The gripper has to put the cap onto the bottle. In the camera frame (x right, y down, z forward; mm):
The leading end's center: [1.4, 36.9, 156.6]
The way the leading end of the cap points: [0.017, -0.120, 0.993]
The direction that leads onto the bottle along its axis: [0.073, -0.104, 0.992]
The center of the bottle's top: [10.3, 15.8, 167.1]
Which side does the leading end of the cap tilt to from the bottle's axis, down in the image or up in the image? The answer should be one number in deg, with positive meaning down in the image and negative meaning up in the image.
-1
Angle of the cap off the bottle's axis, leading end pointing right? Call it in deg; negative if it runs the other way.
-3
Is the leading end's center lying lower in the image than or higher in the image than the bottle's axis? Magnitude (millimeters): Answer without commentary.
19.9 mm lower
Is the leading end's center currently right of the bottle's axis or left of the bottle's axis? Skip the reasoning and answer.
Left
